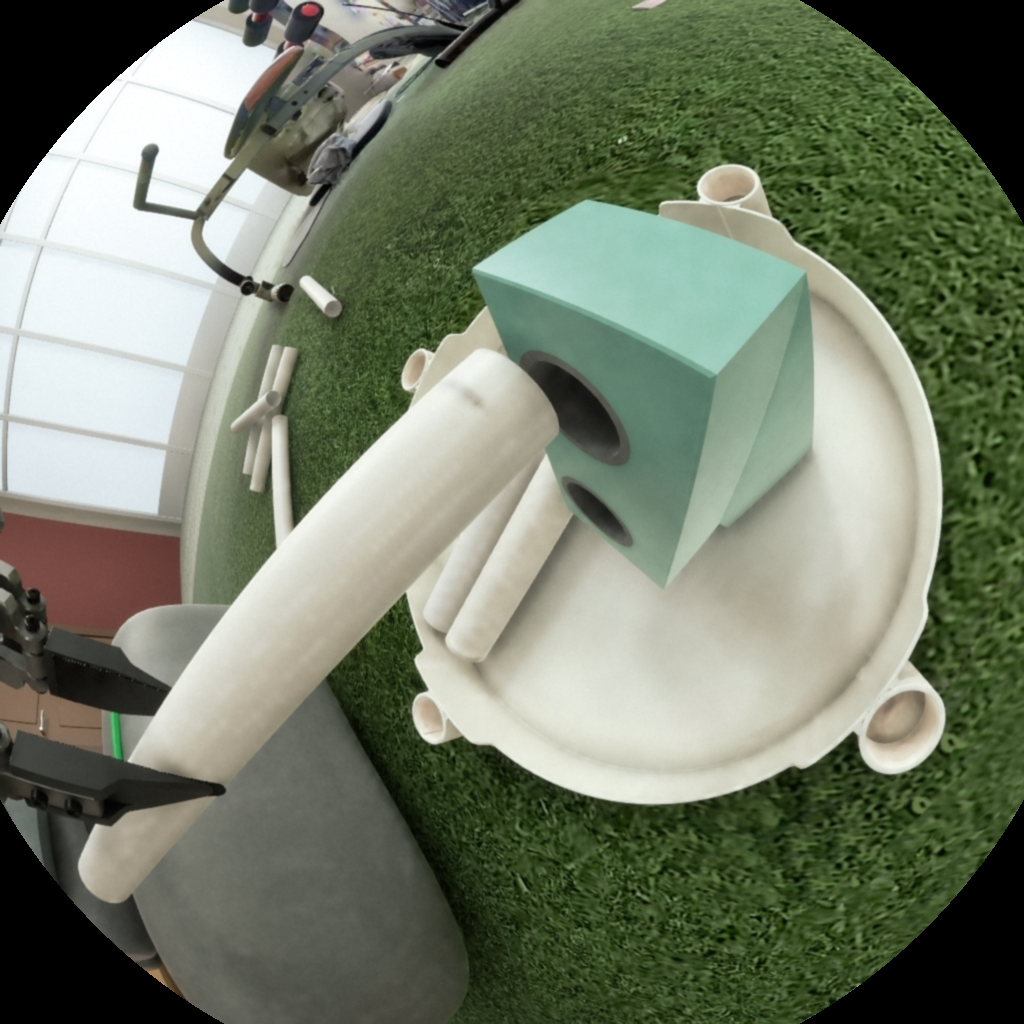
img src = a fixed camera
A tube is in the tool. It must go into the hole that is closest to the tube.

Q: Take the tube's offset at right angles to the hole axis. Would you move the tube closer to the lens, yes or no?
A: Yes

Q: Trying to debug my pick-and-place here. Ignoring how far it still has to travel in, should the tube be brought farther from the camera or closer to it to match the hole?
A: Closer

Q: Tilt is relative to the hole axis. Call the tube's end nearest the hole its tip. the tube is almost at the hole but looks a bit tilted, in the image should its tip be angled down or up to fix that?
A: its tip should be angled down.

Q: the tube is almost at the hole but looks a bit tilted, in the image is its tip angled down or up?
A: its tip is angled up.

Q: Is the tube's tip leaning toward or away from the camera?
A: It's leaning away from the camera.

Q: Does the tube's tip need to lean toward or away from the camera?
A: It needs to lean toward the camera.

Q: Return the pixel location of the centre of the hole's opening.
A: (572, 410)

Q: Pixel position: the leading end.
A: (515, 394)

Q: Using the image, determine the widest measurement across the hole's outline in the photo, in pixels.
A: 124 px

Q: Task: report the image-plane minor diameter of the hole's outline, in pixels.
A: 47 px

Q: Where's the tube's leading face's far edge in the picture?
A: (503, 408)

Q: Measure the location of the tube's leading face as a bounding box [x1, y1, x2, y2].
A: [473, 347, 559, 437]

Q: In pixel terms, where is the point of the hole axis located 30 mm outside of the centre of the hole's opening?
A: (482, 495)

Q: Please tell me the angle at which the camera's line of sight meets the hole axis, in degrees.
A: 68°

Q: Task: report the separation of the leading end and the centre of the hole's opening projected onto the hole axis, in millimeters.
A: 6 mm

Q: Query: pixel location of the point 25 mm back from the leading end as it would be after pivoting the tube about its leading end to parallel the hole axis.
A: (441, 461)

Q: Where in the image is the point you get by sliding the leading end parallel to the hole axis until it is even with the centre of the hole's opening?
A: (532, 378)
